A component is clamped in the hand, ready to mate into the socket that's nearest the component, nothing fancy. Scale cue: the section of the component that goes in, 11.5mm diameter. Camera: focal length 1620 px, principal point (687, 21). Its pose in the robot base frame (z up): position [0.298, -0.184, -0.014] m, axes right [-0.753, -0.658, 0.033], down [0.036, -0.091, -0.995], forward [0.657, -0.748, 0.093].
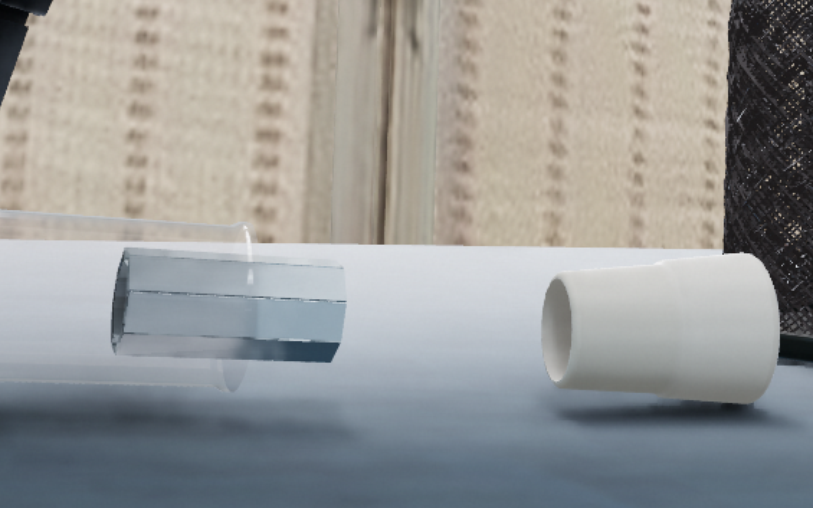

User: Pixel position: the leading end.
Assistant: (332, 310)

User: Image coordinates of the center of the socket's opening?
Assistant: (556, 329)

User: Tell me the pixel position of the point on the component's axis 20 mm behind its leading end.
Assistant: (160, 302)

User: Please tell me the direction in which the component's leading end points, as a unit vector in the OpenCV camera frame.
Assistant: [0.89, 0.13, 0.44]

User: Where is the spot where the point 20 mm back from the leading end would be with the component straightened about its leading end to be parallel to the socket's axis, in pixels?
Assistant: (157, 311)

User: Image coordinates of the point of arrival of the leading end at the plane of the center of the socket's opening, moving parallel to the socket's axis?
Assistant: (558, 309)

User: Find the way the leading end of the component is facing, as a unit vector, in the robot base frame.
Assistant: [-0.38, -0.92, -0.06]

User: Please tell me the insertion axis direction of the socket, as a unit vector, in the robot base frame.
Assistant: [-0.45, -0.89, 0.00]

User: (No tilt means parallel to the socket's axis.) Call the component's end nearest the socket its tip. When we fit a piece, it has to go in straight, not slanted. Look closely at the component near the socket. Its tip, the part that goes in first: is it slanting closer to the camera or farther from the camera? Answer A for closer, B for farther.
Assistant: B

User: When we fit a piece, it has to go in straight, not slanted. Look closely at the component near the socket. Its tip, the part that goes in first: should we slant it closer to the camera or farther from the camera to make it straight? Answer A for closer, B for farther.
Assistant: A

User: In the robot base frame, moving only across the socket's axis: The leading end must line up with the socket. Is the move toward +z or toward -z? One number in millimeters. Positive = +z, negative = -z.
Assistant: -2.6

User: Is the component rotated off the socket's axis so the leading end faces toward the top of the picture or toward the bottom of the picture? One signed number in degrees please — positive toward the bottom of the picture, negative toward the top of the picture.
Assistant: 3
